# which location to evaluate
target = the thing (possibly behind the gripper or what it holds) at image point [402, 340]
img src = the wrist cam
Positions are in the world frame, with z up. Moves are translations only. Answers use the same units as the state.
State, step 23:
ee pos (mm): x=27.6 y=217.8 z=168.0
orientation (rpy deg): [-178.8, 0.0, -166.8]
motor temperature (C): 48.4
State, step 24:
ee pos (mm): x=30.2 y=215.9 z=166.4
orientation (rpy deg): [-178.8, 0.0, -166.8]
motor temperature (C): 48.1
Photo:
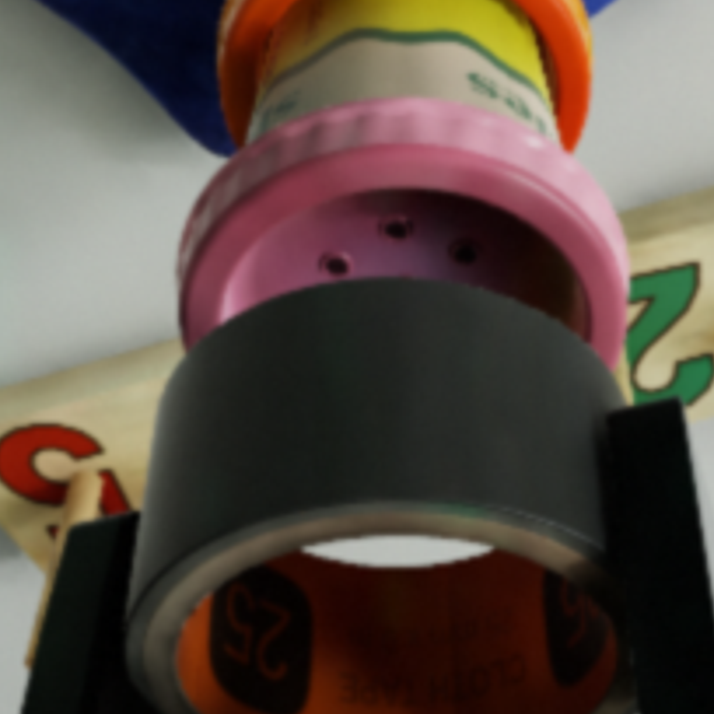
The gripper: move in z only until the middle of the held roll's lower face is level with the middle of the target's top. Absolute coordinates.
x=30.2 y=215.9 z=146.3
